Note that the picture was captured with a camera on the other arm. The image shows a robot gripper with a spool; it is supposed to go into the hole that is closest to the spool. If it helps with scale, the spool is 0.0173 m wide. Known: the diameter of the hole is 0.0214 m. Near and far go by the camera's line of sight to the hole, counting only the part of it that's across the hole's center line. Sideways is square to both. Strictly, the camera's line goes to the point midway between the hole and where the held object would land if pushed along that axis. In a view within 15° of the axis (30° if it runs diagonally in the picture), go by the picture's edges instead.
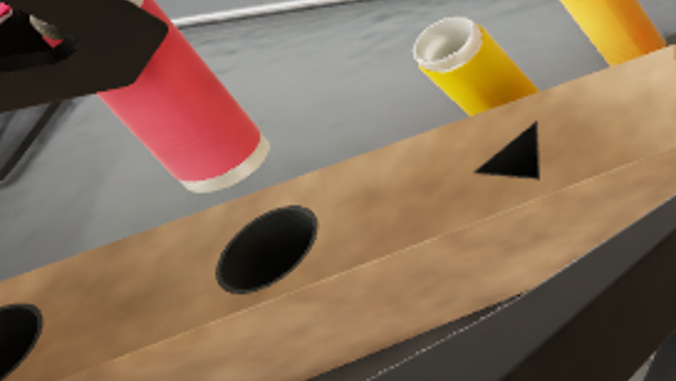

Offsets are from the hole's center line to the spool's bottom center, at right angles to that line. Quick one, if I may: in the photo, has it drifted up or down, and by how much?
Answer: Up, 10.4 mm
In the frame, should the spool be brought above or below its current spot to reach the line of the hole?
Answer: Below
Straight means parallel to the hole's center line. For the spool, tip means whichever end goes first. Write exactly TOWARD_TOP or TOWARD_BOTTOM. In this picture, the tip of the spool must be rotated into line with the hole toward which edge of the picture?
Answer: TOWARD_TOP
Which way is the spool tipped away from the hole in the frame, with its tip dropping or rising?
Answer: dropping
